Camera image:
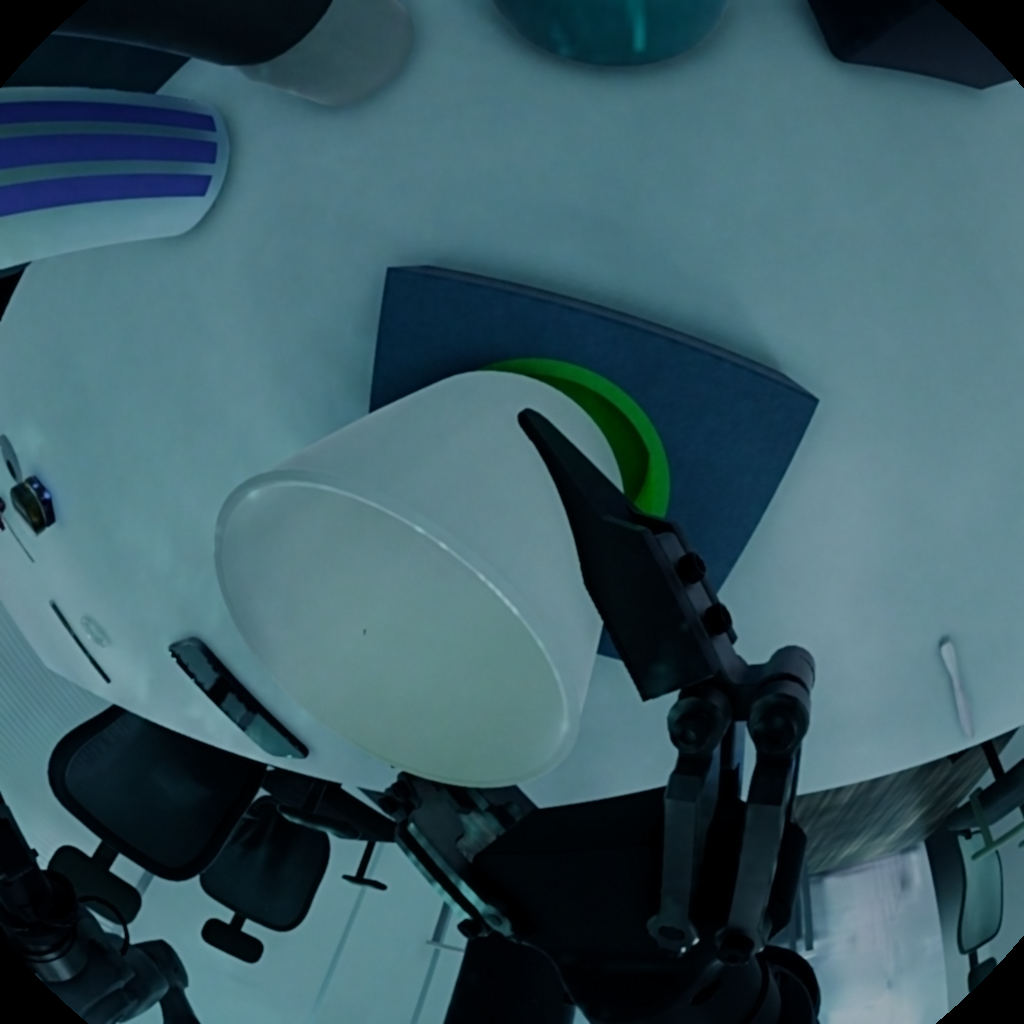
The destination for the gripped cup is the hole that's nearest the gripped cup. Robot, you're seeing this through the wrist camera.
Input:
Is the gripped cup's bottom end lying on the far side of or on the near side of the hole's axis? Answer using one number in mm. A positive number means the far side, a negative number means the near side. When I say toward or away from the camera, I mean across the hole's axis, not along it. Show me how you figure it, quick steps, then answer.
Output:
Leading end at (502,488), hole at (535,490)
Gap along the axis ≈ 11.5 mm
Pushed straight in, it lands at (510,473)
Its miss has a component of 6.2 px to the near side
Scale that way ≈ 2.63 px/mm
Offset = 6.2 / 2.63 = 2.4 mm
Answer: -2.4

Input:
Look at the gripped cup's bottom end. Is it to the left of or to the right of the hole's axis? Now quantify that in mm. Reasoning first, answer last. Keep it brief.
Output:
Leading end at (502,488), hole at (535,490)
Gap along the axis ≈ 11.5 mm
Pushed straight in, it lands at (510,473)
Its miss has a component of 30.3 px left
Scale that way ≈ 3.0 px/mm
Offset = 30.3 / 3.0 = 10.1 mm
Answer: 10.1 mm left

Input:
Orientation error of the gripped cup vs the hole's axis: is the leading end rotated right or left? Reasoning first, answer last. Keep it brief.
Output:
Leading end at (502,488)
50 mm back along its center line: (427,586)
If it were straight, that would be at (452,591)
The difference has a component of 25.6 px left
At about 4.46 px/mm, that's 25.6 / 4.46 = 5.7 mm
Its tail end leans asin(5.7 / 50) = 7° that way, so its leading end points right
Answer: Right
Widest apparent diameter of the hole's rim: 233 px
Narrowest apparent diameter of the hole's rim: 205 px
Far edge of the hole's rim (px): (499,573)
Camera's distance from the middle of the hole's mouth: 15.4 cm
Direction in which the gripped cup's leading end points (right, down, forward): [0.32, -0.48, 0.82]
